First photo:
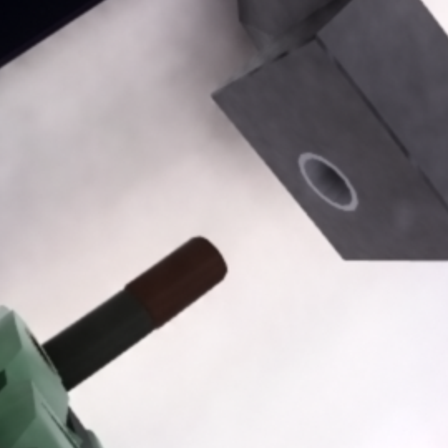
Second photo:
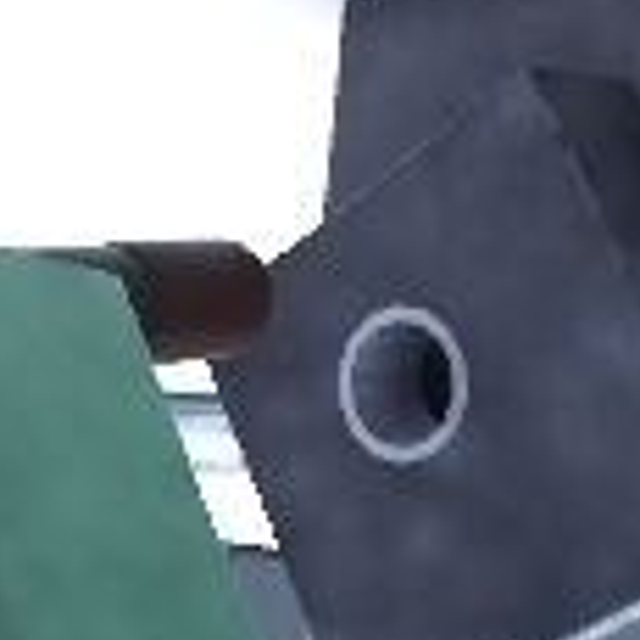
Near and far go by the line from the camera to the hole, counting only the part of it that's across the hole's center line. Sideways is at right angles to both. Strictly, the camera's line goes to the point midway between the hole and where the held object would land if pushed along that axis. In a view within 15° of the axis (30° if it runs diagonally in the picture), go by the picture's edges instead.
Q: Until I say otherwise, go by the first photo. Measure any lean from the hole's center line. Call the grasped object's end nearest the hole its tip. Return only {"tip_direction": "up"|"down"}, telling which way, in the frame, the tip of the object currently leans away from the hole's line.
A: {"tip_direction": "down"}

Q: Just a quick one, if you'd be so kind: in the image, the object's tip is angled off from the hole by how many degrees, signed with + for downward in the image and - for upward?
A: +6°

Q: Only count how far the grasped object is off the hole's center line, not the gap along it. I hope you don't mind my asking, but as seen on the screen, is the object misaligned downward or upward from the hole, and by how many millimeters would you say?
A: Upward, 6 mm

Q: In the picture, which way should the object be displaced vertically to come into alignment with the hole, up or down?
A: Down

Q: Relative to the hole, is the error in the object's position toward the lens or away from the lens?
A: Away from the lens

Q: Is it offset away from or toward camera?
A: Away

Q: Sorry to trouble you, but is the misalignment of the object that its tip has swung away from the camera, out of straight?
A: Yes

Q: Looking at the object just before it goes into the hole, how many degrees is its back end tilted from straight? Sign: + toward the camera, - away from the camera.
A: +8°
